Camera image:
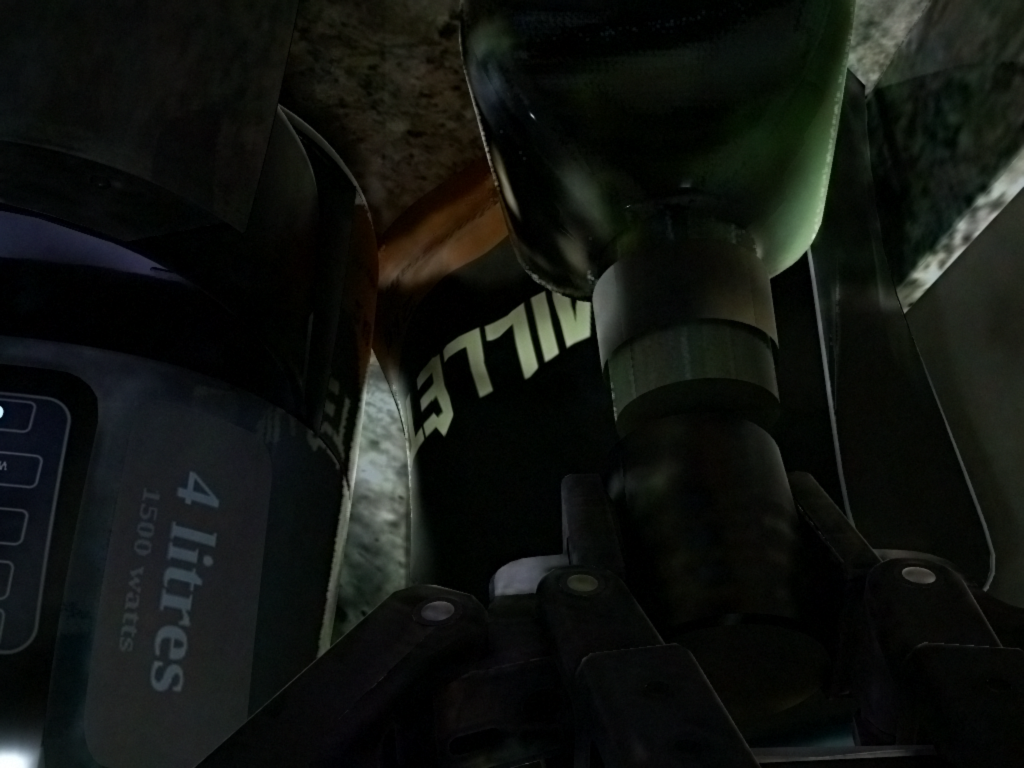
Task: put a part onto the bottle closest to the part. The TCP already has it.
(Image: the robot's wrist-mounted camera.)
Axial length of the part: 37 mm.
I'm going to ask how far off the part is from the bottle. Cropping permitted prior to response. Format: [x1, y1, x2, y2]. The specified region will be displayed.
[370, 198, 940, 768]
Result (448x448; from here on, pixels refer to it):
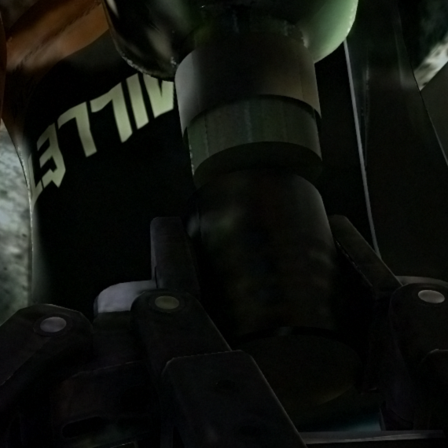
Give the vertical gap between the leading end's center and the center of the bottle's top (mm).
7
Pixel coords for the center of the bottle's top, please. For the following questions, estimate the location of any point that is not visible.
[257, 174]
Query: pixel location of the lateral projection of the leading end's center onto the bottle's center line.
[261, 204]
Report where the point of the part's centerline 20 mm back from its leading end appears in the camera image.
[265, 295]
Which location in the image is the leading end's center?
[250, 217]
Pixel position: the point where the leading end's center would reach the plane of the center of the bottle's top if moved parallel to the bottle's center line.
[247, 187]
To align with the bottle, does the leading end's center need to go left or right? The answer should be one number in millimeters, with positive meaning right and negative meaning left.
3
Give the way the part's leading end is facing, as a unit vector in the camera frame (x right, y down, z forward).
[-0.01, -0.71, 0.71]
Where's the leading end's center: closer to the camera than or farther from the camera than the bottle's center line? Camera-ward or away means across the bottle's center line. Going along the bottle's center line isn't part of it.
Farther
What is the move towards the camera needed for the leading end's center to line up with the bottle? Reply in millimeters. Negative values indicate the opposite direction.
6
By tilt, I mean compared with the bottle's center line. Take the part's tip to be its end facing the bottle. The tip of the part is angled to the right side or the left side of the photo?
It is angled to the left side.
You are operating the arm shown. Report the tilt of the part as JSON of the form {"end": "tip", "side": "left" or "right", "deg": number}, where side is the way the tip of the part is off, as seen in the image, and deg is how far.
{"end": "tip", "side": "left", "deg": 3}
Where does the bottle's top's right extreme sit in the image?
[323, 166]
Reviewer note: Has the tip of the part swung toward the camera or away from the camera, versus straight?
The tip has swung 14° away from the camera.
